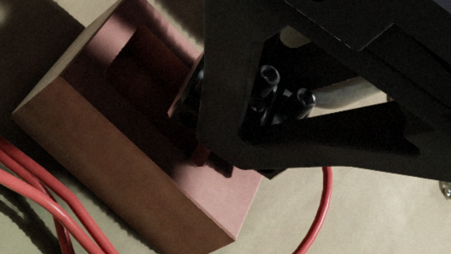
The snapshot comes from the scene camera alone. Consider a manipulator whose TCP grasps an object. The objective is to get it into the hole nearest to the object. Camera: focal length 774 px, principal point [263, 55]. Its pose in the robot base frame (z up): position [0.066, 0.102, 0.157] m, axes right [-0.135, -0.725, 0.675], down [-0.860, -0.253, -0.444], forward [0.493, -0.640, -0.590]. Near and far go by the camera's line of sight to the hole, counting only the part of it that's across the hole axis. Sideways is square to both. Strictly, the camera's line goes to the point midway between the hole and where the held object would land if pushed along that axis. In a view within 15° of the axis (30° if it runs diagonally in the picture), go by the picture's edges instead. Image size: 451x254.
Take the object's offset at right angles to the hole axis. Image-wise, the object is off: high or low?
Low

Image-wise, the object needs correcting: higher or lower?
Higher

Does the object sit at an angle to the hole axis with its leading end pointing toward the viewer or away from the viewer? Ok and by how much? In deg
Away, 11 degrees

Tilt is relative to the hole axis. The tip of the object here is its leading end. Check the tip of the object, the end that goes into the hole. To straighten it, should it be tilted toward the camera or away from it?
Toward the camera

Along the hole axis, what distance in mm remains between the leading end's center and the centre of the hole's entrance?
6 mm

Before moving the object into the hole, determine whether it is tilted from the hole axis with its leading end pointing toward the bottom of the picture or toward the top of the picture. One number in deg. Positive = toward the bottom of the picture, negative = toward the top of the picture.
9

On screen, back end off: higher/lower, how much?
Higher, 9°

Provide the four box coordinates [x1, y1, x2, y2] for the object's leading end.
[164, 58, 295, 184]

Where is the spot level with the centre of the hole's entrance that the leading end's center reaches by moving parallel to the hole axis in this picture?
[218, 128]

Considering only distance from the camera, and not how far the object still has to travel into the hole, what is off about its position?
It is too far from the camera

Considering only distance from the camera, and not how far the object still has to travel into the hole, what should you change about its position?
Move it closer to the camera

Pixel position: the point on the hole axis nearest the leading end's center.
[185, 84]

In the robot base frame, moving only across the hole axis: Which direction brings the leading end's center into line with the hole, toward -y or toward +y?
+y

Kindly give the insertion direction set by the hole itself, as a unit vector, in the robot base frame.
[0.00, 0.00, -1.00]

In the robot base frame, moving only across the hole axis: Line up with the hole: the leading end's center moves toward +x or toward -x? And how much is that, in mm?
+x, 6 mm

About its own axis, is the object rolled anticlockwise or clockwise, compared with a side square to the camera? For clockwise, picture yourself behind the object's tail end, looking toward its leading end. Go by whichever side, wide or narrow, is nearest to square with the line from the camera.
Anticlockwise

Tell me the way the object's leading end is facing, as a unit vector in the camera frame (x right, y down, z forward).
[-0.47, 0.51, 0.72]

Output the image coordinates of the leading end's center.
[233, 119]

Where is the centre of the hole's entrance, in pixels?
[170, 94]

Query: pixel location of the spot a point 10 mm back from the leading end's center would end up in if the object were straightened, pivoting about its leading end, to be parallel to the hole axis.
[259, 103]

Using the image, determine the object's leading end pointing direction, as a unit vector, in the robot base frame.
[-0.02, -0.25, -0.97]

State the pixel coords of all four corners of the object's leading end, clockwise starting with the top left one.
[196, 58], [295, 121], [271, 184], [164, 117]

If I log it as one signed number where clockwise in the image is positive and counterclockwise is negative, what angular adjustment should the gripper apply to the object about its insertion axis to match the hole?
4°

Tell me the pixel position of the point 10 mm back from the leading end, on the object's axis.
[251, 101]

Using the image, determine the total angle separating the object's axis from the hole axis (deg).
15 degrees
